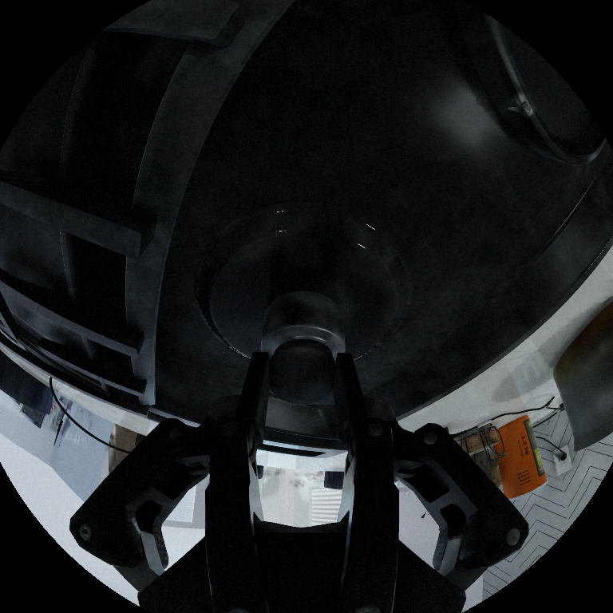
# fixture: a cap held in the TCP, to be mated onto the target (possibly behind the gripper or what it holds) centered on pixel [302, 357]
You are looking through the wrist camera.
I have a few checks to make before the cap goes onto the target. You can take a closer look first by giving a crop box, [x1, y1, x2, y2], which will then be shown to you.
[240, 290, 360, 410]
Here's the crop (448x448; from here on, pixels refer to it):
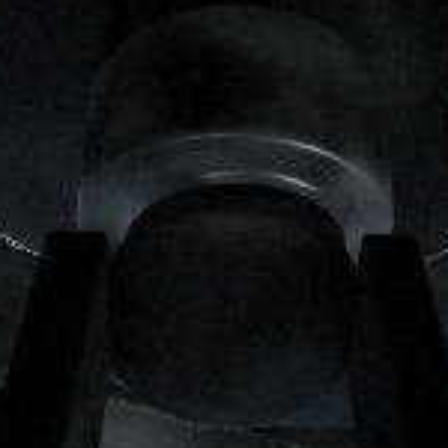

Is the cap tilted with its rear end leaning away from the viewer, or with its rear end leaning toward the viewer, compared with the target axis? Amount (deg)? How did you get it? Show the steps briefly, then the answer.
If it were straight, the cap would be seen about 60° from end-on
It's seen about 33° from end-on
Its rear end leans 60 - 33 = 27° toward the viewer, so its leading end points away from the viewer
=> 27 degrees toward
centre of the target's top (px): (234, 251)
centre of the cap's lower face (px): (231, 306)
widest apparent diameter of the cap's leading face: 260 px
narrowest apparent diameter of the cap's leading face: 214 px
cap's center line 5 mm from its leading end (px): (231, 327)
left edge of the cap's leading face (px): (101, 303)
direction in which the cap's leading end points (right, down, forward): [-0.01, -0.30, 0.96]
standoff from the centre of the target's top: 9.1 mm
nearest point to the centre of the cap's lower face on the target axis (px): (233, 307)
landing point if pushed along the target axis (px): (232, 250)
